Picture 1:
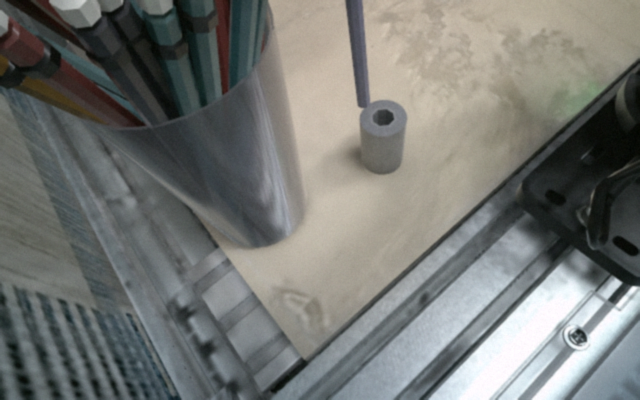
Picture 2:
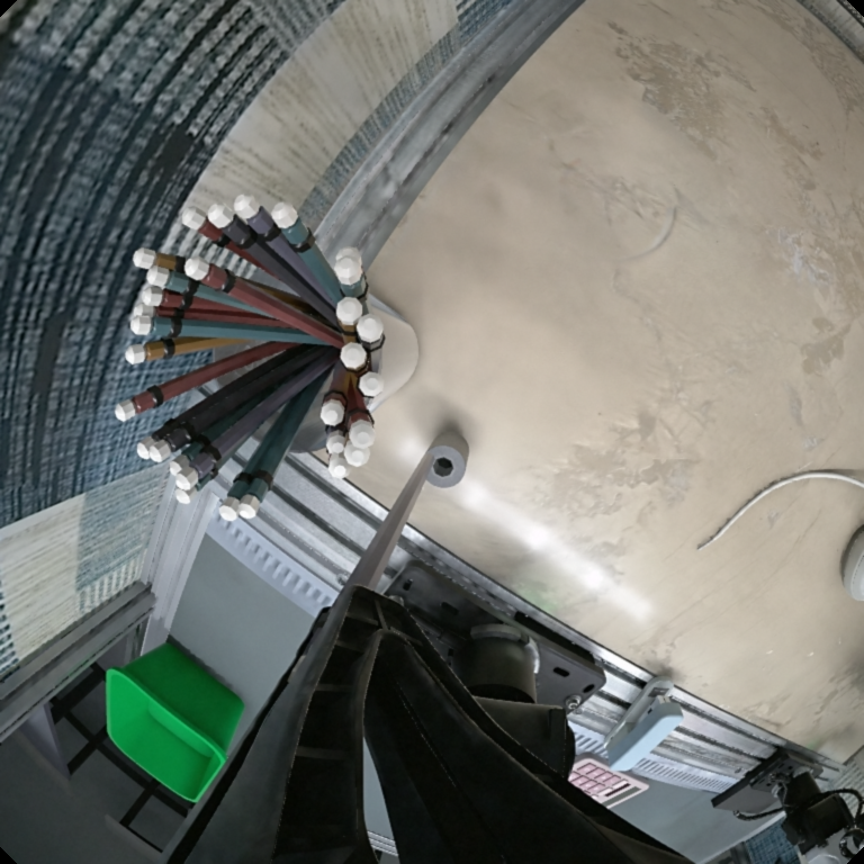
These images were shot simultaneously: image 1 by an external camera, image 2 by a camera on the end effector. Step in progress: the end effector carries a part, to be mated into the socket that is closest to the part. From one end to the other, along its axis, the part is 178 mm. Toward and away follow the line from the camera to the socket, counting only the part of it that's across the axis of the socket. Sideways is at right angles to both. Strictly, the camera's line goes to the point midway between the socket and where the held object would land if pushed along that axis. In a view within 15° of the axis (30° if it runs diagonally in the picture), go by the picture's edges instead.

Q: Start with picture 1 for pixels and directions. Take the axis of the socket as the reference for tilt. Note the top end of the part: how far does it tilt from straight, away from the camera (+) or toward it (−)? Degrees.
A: 3°
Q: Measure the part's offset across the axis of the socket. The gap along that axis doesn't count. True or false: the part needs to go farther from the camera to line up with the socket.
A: True
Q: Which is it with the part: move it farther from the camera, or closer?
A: Move it farther from the camera, 4 mm.
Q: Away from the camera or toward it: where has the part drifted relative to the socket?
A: Toward it
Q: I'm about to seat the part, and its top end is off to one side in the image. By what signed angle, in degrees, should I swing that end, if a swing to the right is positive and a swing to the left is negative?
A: 3°
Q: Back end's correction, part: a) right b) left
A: a
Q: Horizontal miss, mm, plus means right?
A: -10 mm
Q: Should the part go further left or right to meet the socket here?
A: right
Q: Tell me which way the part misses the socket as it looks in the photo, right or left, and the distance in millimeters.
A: Left, 10 millimeters
